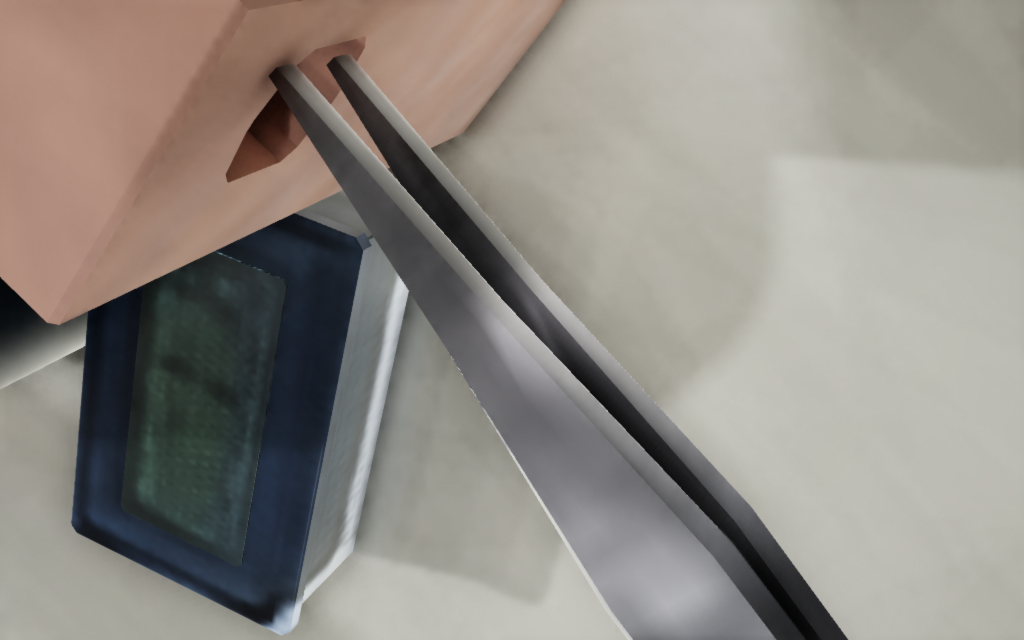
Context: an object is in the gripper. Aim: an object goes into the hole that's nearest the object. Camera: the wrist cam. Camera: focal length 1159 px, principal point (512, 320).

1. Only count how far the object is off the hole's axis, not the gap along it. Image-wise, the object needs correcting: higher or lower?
Lower

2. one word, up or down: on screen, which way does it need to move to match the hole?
down
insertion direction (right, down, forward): [-0.72, -0.69, 0.05]

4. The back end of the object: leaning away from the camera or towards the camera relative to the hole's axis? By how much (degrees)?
away, 1°

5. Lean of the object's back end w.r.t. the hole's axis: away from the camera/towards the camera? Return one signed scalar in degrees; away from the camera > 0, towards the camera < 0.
1
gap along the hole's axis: 0 mm

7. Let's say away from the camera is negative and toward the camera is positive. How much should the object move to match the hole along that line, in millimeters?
-5 mm
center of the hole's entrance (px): (296, 109)
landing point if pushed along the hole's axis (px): (307, 60)

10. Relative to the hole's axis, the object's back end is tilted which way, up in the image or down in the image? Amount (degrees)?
down, 10°

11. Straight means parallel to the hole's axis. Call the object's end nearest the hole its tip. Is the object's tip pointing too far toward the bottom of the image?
No
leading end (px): (311, 64)
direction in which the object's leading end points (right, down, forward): [-0.59, -0.80, 0.02]
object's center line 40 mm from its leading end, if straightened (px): (812, 539)
